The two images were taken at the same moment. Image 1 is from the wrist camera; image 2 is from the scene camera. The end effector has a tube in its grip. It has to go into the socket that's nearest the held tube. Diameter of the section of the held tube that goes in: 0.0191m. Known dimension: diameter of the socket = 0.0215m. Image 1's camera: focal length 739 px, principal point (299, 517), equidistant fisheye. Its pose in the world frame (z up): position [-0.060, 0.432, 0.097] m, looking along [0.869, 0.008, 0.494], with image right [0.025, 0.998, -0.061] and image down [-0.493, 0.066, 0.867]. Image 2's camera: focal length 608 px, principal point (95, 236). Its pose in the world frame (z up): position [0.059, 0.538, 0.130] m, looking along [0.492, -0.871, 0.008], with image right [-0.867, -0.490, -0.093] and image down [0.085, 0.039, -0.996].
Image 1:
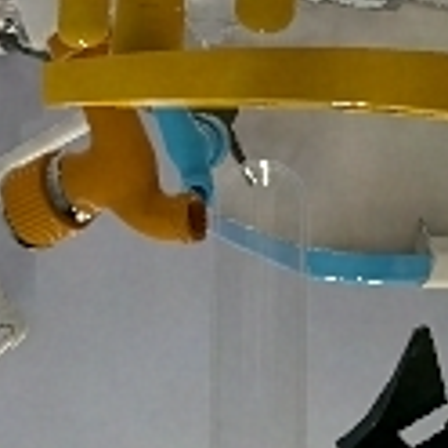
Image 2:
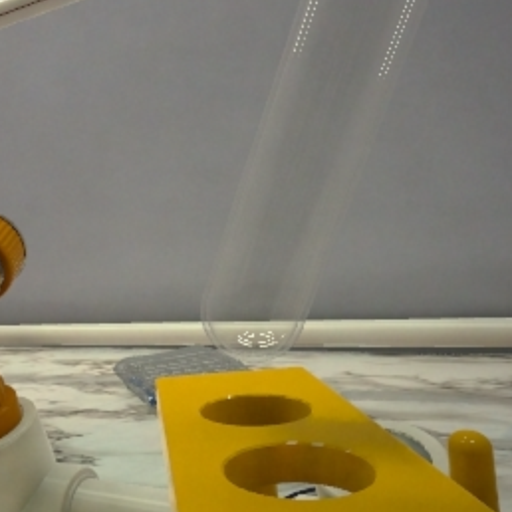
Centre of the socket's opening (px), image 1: (232, 103)
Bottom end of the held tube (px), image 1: (261, 162)
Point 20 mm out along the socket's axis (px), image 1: (228, 198)
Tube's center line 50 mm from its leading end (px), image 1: (258, 404)
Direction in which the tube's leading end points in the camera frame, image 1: [0.00, -1.00, -0.07]
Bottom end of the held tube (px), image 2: (235, 355)
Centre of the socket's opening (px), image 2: (254, 408)
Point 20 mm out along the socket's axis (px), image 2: (245, 311)
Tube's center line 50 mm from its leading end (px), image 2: (325, 105)
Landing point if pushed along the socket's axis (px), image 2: (241, 417)
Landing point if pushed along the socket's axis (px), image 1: (264, 104)
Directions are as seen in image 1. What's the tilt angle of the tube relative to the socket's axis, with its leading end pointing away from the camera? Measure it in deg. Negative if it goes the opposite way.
26
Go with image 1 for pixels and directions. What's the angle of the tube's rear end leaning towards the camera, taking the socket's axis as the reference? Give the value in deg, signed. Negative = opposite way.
26
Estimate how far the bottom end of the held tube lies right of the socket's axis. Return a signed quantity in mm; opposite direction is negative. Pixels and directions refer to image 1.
6
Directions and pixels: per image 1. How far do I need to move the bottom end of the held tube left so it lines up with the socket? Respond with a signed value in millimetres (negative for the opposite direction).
6
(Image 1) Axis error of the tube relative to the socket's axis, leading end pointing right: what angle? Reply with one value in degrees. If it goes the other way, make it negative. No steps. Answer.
-1
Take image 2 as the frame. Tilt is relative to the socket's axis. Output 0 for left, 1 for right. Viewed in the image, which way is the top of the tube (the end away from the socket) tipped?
1
